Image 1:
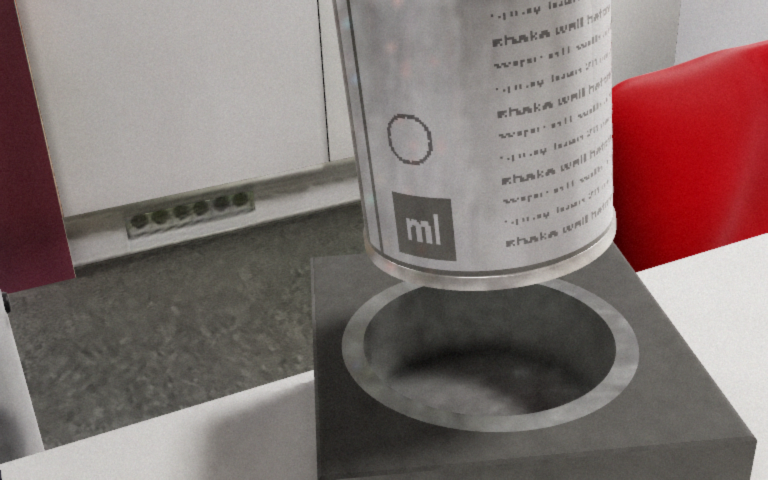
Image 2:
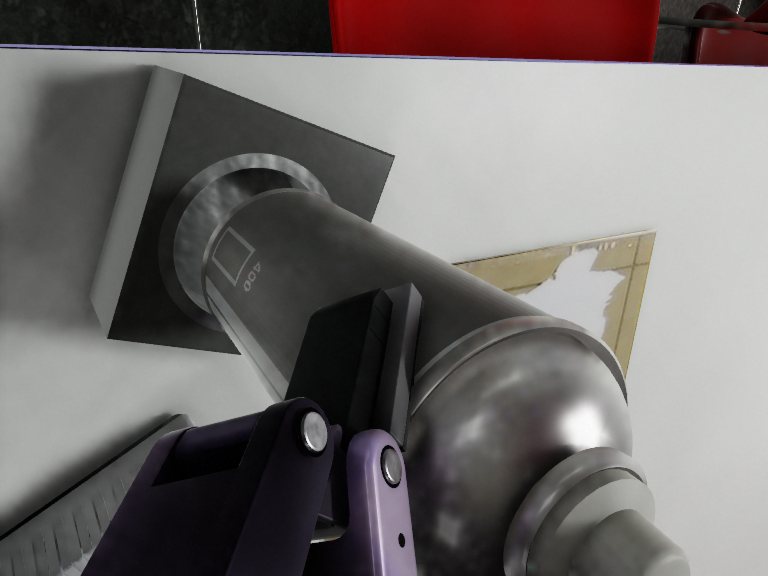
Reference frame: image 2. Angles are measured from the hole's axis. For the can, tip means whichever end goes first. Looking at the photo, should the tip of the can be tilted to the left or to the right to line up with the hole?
To the left.
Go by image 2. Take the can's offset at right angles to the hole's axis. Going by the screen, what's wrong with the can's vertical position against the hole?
It's high
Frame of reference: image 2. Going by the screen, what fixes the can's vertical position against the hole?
Bring it lower
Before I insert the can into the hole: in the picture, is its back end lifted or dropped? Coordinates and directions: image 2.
Lifted
